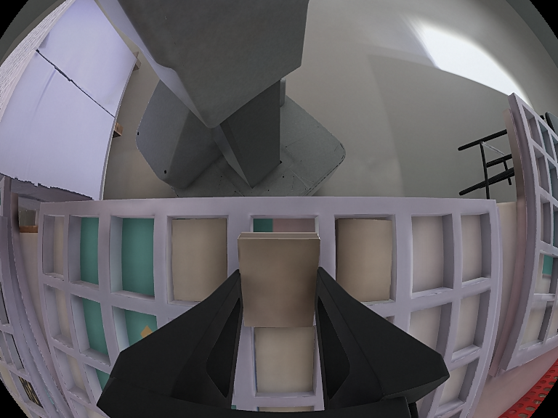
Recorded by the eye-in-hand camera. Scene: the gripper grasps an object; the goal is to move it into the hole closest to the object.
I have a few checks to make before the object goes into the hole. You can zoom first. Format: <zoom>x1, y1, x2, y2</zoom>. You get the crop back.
<zoom>160, 188, 390, 418</zoom>
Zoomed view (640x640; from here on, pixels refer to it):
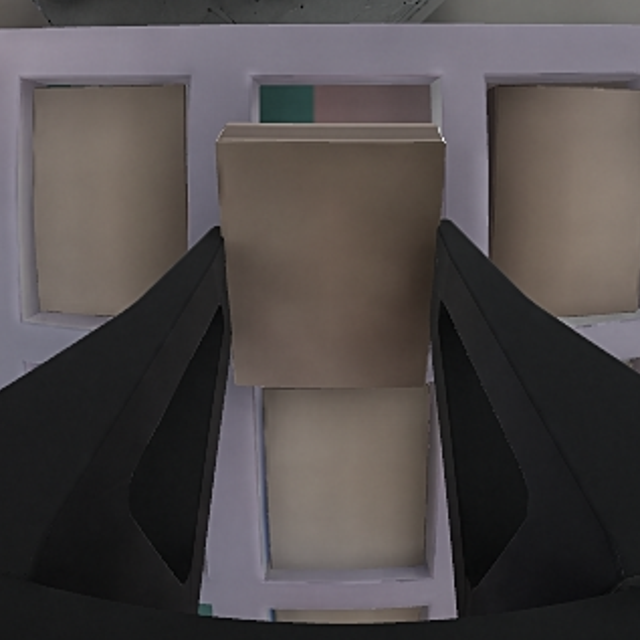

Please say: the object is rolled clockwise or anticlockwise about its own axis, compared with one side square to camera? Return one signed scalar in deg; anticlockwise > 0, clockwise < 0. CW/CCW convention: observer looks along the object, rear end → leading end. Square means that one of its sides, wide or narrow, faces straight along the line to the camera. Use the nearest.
+1

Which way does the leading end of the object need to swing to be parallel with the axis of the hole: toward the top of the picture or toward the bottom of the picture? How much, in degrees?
Down, 21 degrees

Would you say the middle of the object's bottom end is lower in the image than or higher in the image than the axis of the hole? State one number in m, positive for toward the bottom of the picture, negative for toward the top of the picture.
+0.0070

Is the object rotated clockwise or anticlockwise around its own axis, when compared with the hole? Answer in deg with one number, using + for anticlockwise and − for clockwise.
-1

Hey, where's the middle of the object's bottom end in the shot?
(330, 253)

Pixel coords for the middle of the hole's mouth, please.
(347, 212)

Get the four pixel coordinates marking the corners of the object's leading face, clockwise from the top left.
(225, 121), (437, 122), (420, 357), (241, 355)

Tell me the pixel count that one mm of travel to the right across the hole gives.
4.9

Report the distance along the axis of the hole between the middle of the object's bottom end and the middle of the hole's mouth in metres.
Unclear from nearly end-on: probably 0.0050 to 0.0200 m. A look from the side would help.

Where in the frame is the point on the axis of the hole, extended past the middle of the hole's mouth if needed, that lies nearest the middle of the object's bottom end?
(348, 217)

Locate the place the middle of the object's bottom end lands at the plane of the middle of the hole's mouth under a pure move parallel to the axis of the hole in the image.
(330, 245)

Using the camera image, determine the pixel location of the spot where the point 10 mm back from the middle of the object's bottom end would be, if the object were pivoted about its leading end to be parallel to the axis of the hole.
(330, 262)
